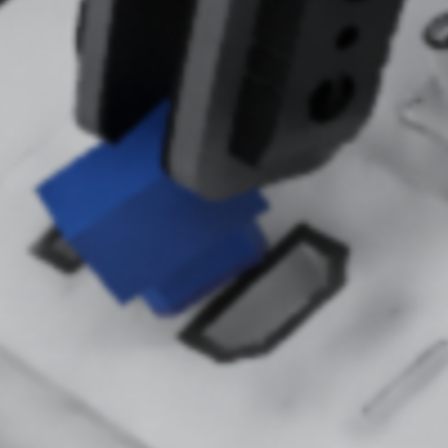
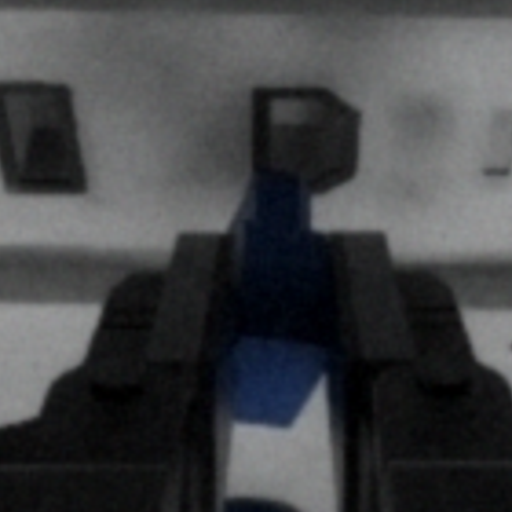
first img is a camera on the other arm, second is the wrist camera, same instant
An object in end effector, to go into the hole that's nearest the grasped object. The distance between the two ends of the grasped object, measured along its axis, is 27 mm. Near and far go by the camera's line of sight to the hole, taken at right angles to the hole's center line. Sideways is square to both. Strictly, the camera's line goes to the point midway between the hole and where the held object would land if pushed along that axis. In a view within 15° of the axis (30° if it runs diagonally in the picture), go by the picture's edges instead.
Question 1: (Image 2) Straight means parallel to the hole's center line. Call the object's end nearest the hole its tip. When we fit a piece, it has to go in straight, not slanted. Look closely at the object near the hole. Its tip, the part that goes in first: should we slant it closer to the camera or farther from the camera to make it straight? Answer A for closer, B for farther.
B

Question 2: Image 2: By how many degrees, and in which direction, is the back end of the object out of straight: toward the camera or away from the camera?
2°, away from the camera

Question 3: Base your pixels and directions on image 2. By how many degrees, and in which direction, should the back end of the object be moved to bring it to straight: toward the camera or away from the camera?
2°, toward the camera

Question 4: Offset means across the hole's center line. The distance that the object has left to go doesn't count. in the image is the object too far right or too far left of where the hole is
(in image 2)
too far left

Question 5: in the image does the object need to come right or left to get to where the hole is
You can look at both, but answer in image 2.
right

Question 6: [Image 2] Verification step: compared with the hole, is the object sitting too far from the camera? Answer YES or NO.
YES

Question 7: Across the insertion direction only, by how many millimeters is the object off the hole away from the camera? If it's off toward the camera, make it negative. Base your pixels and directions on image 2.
+3.8 mm
